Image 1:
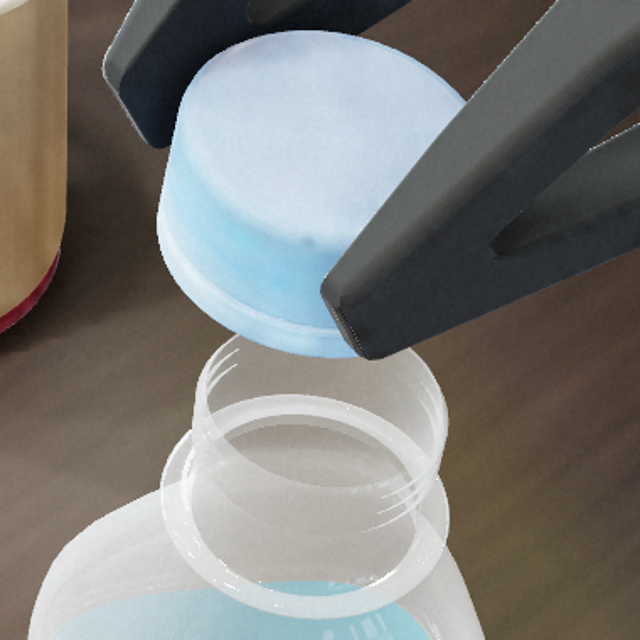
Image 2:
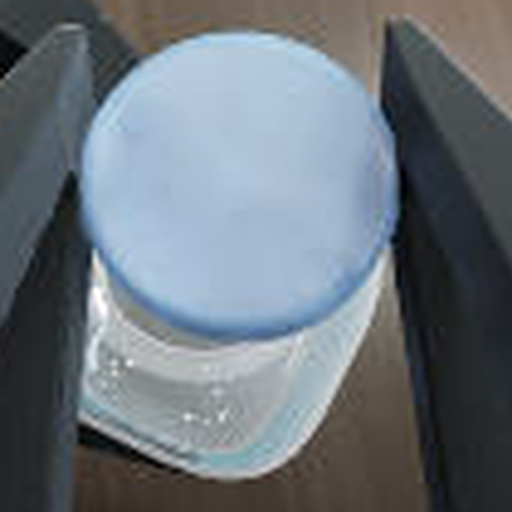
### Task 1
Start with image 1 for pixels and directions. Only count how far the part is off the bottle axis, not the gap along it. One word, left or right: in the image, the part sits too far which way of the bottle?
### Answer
left
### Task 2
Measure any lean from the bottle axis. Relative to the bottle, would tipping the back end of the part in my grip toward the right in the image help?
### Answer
No
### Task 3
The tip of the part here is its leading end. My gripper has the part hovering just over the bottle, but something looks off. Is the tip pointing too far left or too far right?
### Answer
Too far left.
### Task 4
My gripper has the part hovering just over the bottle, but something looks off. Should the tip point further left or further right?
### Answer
Further right.
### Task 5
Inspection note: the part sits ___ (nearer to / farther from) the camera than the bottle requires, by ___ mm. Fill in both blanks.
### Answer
Farther from, 0.8 mm
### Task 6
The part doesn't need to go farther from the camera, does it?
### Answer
No, it doesn't.
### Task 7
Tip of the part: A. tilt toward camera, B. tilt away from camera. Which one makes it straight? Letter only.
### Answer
A
